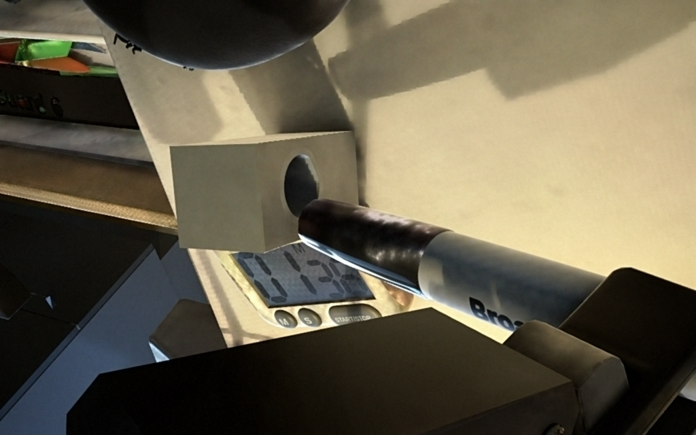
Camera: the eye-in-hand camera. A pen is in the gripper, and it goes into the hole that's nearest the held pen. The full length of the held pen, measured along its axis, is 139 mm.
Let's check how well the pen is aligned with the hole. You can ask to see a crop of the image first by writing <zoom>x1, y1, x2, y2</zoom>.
<zoom>190, 0, 560, 370</zoom>
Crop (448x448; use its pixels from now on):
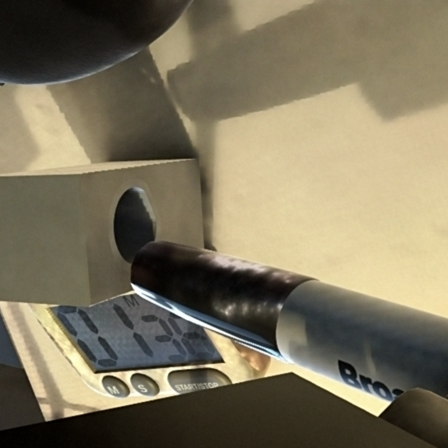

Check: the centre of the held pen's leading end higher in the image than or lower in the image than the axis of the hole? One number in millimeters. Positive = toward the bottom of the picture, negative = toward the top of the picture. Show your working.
Leading end at [152, 269], hole at [135, 226]
Gap along the axis ≈ 6.8 mm
Pushed straight in, it lands at [130, 268]
Its miss has a component of 42.6 px toward the bottom of the picture
Scale that way ≈ 3.82 px/mm
Offset = 42.6 / 3.82 = 11.2 mm
So: 11.2

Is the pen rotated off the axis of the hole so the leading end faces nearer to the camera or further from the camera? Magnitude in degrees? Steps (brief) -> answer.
If it were straight, the pen would be seen about 58° from end-on
It's seen about 41° from end-on
Its rear end leans 58 - 41 = 17° nearer to the camera, so its leading end points further from the camera
So: 17° further

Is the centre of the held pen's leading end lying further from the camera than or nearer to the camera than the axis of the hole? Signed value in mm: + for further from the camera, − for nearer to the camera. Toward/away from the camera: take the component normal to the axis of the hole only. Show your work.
Leading end at [152, 269], hole at [135, 226]
Gap along the axis ≈ 6.8 mm
Pushed straight in, it lands at [130, 268]
Its miss has a component of 4.5 px nearer to the camera
Scale that way ≈ 2.12 px/mm
Offset = 4.5 / 2.12 = 2.1 mm
So: -2.1

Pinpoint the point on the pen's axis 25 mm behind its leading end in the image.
[218, 292]

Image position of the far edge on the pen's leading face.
[175, 271]

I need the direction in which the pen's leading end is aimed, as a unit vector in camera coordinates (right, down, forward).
[-0.66, -0.21, 0.73]

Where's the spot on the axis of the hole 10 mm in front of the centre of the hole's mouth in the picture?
[168, 226]

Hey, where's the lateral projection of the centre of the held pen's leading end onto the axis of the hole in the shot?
[157, 226]

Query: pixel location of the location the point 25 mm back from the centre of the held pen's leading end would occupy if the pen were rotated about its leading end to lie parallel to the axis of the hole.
[240, 272]
